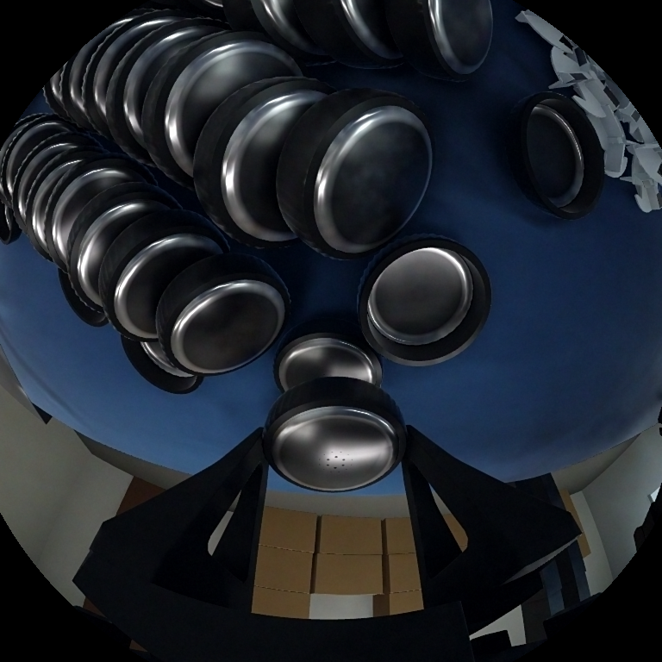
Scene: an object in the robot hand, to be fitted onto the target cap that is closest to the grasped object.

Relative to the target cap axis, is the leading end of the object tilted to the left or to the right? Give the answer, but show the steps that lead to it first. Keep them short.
Leading end at [334, 432]
10 mm back along its center line: [335, 450]
If it were straight, that would be at [333, 452]
The difference has a component of 1.3 px to the right
At about 2.58 px/mm, that's 1.3 / 2.58 = 0.5 mm
Its tail end leans asin(0.5 / 10) = 3° that way, so its leading end points to the left
Final answer: Left
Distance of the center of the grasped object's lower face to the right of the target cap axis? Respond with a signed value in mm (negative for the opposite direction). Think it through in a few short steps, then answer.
Leading end at [334, 432], target cap at [327, 383]
Gap along the axis ≈ 27.7 mm
Pushed straight on, it lands at [336, 387]
Its miss has a component of 9.6 px to the right
Scale that way ≈ 2.04 px/mm
Offset = 9.6 / 2.04 = 4.7 mm
Final answer: 4.7
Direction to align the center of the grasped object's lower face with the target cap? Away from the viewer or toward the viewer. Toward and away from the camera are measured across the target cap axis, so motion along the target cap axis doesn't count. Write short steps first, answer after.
Leading end at [334, 432], target cap at [327, 383]
Gap along the axis ≈ 27.7 mm
Pushed straight on, it lands at [336, 387]
Its miss has a component of 3.1 px away from the viewer
Scale that way ≈ 1.47 px/mm
Offset = 3.1 / 1.47 = 2.1 mm
Final answer: Toward
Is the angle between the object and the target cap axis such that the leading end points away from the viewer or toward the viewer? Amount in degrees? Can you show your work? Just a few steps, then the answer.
If it were straight, the object would be seen about 54° from end-on
It's seen about 44° from end-on
Its tail end leans 54 - 44 = 10° toward the viewer, so its leading end points away from the viewer
Final answer: 10 deg away
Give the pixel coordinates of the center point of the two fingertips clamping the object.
[334, 438]
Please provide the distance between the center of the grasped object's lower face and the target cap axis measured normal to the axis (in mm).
5.1
